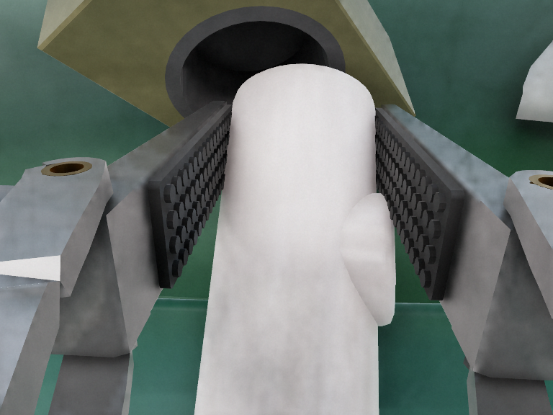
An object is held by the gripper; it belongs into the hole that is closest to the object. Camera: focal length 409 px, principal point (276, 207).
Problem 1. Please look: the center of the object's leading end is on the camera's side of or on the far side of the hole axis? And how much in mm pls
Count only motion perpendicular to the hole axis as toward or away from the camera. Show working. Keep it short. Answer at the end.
Leading end at (303, 105), hole at (256, 85)
Gap along the axis ≈ 4.4 mm
Pushed straight in, it lands at (301, 95)
Its miss has a component of 16.4 px away from the camera
Scale that way ≈ 2.2 px/mm
Offset = 16.4 / 2.2 = 7.5 mm
Answer: 7.5 mm to the far side
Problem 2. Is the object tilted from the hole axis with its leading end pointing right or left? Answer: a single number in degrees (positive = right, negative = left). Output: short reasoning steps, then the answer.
Leading end at (303, 105)
50 mm back along its center line: (294, 257)
If it were straight, that would be at (329, 249)
The difference has a component of 35.4 px left
At about 3.65 px/mm, that's 35.4 / 3.65 = 9.7 mm
Its back end leans asin(9.7 / 50) = 11° that way, so its leading end points right
Answer: 11
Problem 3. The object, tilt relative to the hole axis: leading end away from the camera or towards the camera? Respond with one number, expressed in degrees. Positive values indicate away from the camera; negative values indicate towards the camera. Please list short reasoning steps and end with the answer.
If it were straight, the object would be seen about 50° from end-on
It's seen about 56° from end-on
Its back end leans 56 - 50 = 6° away from the camera, so its leading end points towards the camera
Answer: -6
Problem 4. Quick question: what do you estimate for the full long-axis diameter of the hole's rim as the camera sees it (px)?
151
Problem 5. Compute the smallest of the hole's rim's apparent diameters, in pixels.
111
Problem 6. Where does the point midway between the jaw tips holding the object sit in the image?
(301, 136)
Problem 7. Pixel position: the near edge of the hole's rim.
(243, 22)
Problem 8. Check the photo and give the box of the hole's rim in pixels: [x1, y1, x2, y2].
[180, 21, 330, 132]
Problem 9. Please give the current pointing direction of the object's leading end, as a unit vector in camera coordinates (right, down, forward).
[0.07, -0.94, 0.33]
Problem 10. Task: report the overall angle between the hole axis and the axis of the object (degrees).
13
